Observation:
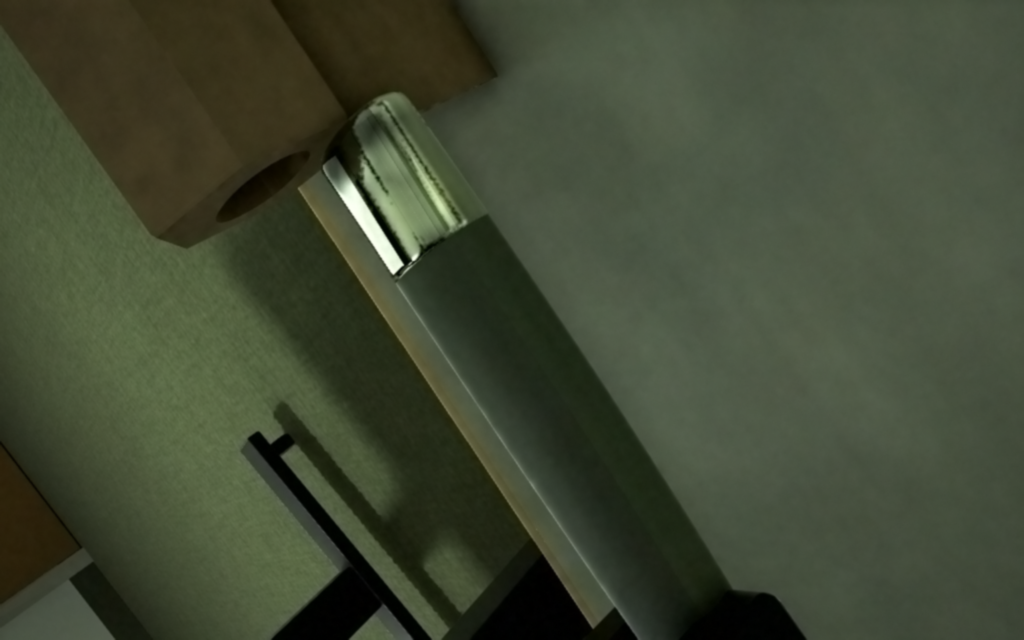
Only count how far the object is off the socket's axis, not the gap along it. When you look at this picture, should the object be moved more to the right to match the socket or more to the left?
left
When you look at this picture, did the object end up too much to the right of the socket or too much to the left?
right
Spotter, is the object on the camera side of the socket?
Yes
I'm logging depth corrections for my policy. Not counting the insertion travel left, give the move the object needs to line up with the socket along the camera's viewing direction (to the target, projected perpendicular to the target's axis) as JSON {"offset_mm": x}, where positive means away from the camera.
{"offset_mm": 4.5}
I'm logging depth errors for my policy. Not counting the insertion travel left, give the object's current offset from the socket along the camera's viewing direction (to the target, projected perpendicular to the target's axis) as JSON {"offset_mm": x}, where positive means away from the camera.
{"offset_mm": -4.5}
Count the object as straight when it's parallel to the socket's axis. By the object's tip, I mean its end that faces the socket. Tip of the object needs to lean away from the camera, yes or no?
No
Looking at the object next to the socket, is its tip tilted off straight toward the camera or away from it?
Its tip is tilted off away from the camera.
